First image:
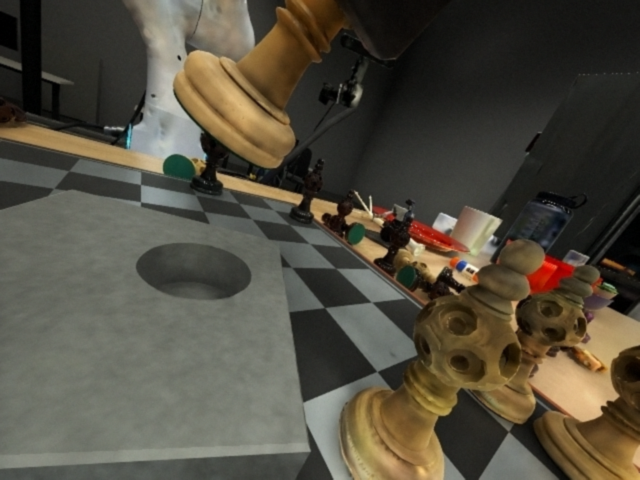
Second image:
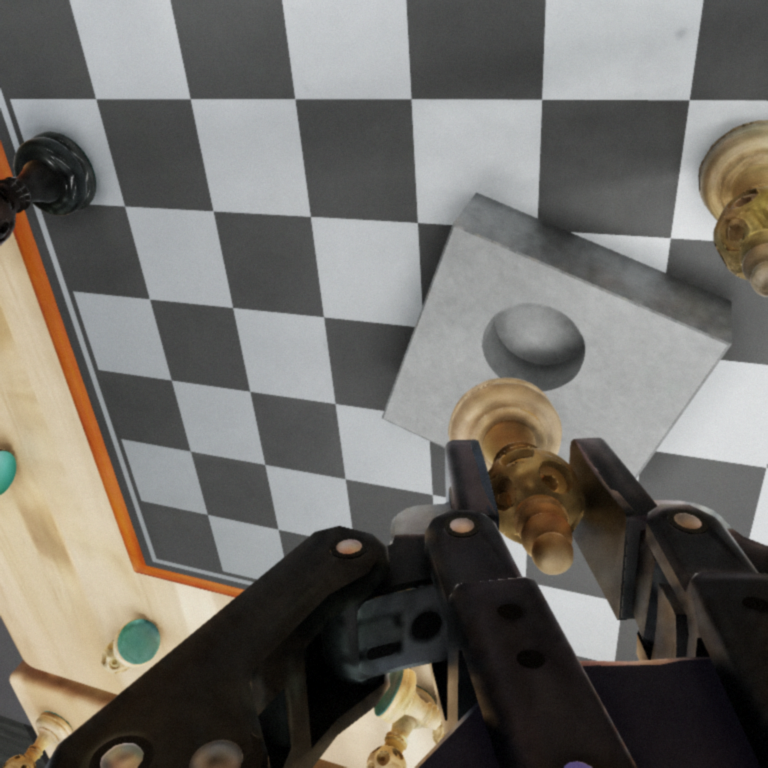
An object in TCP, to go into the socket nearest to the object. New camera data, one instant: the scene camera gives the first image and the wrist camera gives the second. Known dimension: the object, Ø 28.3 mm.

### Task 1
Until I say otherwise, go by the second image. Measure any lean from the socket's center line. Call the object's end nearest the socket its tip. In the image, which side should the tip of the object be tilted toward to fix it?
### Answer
Right
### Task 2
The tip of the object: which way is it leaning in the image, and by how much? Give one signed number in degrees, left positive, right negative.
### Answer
15°
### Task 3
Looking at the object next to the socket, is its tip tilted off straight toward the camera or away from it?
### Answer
Its tip is tilted off away from the camera.
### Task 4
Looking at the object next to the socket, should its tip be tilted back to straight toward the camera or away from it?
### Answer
Its tip should be tilted back toward the camera.
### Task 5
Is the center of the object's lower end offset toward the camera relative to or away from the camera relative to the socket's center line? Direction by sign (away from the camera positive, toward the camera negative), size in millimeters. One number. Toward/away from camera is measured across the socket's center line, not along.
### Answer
0.5
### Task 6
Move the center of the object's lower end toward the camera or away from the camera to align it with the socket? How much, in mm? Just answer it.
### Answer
Toward, 0.5 mm
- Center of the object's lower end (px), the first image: [231, 129]
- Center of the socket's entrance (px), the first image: [200, 267]
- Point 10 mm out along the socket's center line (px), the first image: [207, 238]
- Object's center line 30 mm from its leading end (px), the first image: [312, 14]
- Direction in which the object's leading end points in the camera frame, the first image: [-0.69, 0.62, 0.36]
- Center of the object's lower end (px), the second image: [501, 426]
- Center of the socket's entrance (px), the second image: [532, 348]
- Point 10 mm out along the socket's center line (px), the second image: [525, 365]
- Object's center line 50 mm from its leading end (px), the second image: [533, 518]
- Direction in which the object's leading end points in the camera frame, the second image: [0.02, -0.32, 0.95]
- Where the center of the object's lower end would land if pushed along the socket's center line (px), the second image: [532, 349]
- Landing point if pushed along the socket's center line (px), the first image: [199, 266]
